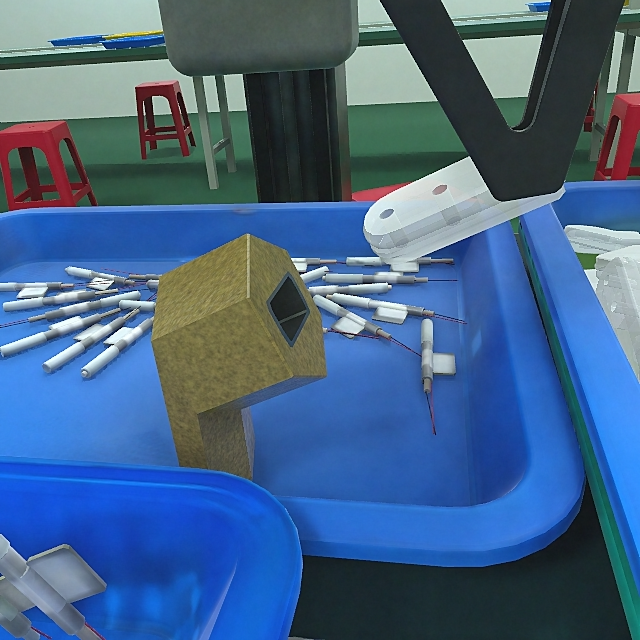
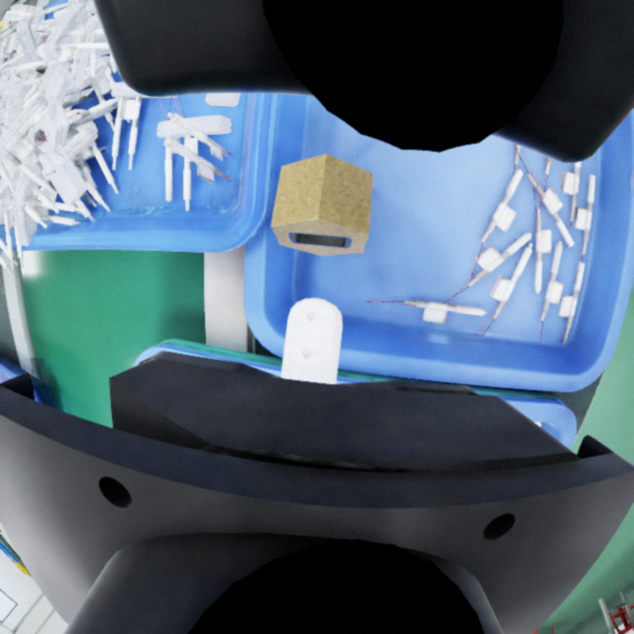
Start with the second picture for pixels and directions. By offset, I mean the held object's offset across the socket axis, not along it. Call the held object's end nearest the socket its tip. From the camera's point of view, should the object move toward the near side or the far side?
Toward the far side.

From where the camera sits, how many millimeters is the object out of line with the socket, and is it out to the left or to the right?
2 mm, to the right

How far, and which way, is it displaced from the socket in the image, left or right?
2 mm right

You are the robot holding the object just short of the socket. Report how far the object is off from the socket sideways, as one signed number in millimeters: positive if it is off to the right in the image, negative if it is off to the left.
+2 mm
